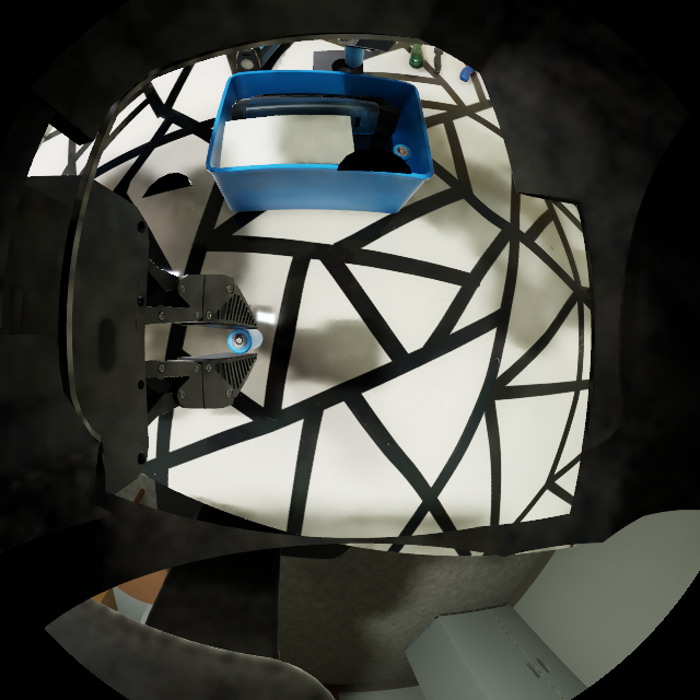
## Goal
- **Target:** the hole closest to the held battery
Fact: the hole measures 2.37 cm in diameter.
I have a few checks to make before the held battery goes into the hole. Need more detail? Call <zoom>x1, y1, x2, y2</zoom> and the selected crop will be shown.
<zoom>300, 10, 410, 120</zoom>
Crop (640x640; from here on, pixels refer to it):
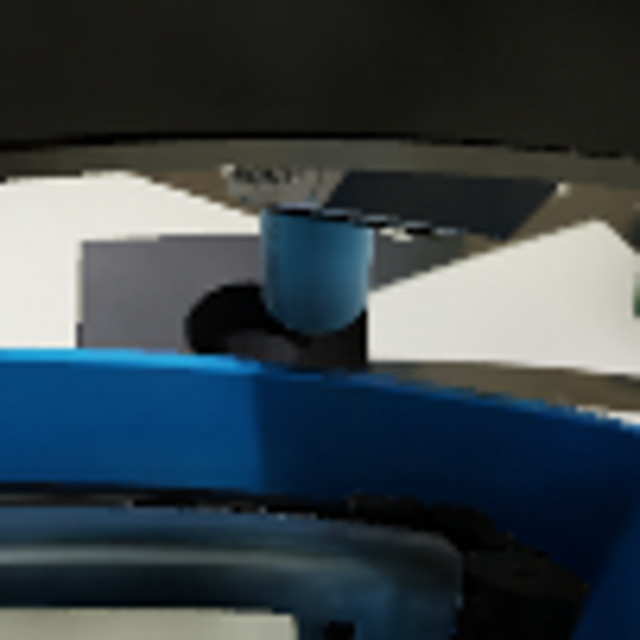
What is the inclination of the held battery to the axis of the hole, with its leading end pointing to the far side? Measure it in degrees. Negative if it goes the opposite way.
+4
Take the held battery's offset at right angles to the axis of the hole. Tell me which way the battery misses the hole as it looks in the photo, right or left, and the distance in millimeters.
Right, 12.0 millimeters
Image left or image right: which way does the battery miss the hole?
Image right
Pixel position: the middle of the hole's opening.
[249, 327]
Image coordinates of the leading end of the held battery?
[315, 295]
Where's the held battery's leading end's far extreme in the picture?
[315, 257]
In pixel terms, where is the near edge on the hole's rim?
[248, 375]
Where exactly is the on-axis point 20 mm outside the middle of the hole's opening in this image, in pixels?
[247, 278]
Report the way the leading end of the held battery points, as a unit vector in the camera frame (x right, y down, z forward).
[0.01, -0.50, 0.86]
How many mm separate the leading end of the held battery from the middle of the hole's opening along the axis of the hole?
Can't tell exactly at this size: about 0 to 37 mm. A closer look would settle it.
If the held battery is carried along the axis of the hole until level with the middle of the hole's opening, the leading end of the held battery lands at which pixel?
[314, 327]
